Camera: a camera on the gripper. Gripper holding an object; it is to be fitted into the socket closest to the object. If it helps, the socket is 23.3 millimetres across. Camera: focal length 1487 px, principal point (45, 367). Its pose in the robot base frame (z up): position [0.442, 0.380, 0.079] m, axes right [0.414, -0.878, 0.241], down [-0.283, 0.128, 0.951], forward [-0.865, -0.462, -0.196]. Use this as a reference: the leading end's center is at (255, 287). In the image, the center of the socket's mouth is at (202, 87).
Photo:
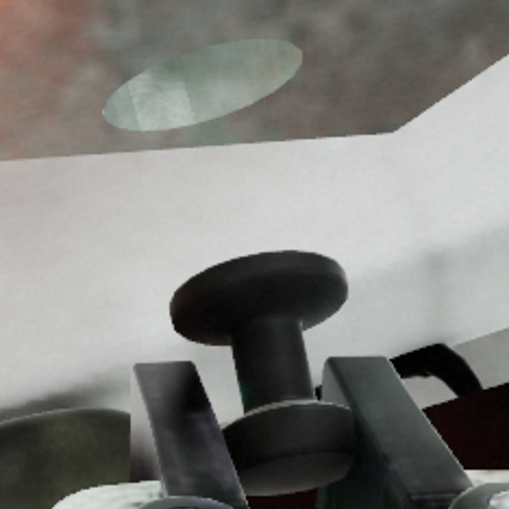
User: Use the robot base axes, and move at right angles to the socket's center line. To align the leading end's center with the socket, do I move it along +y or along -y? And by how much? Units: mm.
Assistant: 0.2 mm -y

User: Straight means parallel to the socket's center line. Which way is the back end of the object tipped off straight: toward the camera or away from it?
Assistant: The back end is tipped toward the camera.

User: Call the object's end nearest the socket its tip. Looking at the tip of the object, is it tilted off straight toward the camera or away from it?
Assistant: Away

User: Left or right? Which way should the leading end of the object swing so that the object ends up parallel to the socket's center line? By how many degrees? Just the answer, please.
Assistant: 4.1° left

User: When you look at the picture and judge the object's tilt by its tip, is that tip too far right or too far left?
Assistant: The tip is too far right.

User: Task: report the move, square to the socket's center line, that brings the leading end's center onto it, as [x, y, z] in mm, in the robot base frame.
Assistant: [0.5, -0.2, 0.0]

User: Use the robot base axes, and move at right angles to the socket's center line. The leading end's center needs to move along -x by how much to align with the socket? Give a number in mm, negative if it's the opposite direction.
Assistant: -0.5
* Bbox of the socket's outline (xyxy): [103, 39, 301, 130]
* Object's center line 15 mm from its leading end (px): (281, 412)
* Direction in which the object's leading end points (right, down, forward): [-0.13, -0.92, 0.36]
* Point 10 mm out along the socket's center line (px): (225, 168)
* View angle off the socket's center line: 70.1°
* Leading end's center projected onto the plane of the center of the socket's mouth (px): (199, 89)
